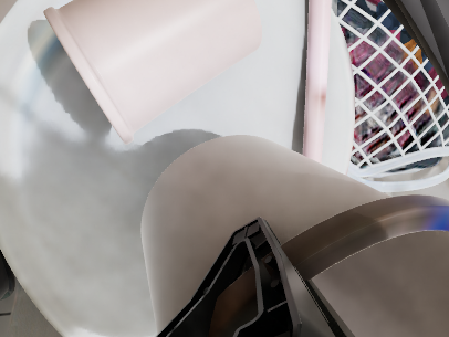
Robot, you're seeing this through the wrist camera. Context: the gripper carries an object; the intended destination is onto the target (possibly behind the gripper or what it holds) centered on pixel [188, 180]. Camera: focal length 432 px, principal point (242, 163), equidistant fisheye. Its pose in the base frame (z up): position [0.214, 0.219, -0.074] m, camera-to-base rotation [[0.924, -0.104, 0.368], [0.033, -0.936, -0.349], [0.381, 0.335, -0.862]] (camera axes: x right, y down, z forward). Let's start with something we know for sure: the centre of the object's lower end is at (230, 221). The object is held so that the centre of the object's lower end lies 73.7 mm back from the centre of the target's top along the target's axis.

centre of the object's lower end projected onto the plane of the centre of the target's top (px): (201, 184)

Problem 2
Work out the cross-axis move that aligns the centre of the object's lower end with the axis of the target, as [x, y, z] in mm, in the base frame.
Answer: [-11.6, 4.8, 0.0]

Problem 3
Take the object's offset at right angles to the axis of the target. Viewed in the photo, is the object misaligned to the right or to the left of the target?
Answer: Right
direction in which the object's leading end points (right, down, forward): [-0.37, -0.35, 0.86]

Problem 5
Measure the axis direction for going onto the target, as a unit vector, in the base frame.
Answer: [0.00, 0.00, -1.00]
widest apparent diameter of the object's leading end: 179 px
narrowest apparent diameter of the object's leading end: 148 px

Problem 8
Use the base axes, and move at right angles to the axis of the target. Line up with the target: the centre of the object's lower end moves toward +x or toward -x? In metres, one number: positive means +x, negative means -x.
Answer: -0.012

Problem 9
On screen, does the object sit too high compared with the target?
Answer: No

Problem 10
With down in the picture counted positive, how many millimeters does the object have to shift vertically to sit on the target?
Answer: -5 mm

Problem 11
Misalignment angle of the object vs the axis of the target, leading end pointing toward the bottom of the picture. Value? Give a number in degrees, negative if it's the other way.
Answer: -1
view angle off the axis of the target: 27°
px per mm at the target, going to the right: 1.1

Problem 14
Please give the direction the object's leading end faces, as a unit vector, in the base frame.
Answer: [0.01, 0.01, -1.00]
